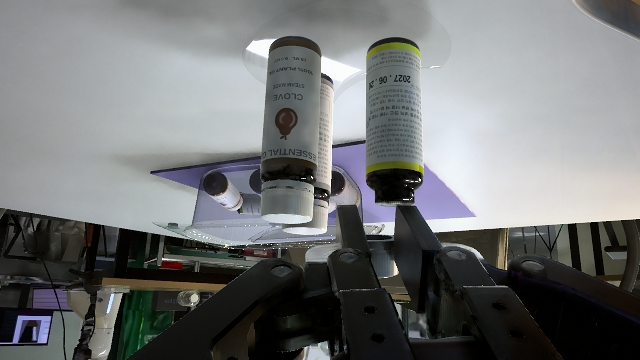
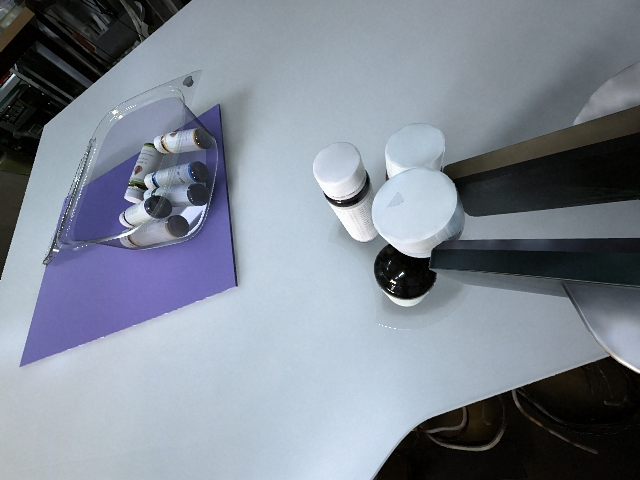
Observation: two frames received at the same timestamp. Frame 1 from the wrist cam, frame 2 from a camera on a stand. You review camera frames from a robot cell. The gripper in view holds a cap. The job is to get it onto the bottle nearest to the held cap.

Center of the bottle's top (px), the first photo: [394, 202]
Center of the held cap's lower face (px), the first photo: [371, 237]
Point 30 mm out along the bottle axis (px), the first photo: [395, 278]
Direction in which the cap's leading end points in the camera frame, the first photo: [0.00, -1.00, -0.01]
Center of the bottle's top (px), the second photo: [403, 263]
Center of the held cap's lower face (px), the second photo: [422, 222]
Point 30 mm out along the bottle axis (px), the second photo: [402, 235]
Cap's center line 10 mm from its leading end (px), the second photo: [413, 209]
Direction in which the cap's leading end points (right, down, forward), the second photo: [0.59, 0.30, 0.75]
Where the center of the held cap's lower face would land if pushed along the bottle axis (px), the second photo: [419, 238]
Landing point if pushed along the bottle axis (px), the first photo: [371, 199]
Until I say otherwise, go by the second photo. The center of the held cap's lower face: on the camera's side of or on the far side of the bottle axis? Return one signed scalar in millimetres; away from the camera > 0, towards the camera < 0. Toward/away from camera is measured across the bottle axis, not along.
9.6
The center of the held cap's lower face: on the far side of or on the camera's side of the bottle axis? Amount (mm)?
Far side, 9.6 mm
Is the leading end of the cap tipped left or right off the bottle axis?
Right
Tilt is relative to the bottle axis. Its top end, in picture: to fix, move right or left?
right
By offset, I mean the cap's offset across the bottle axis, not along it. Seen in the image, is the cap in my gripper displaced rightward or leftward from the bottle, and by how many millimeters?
Rightward, 4.7 mm
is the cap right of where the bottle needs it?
yes
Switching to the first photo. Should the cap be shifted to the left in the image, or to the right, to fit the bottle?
It should be shifted to the right.
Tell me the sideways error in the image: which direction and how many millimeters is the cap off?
Left, 9.1 mm
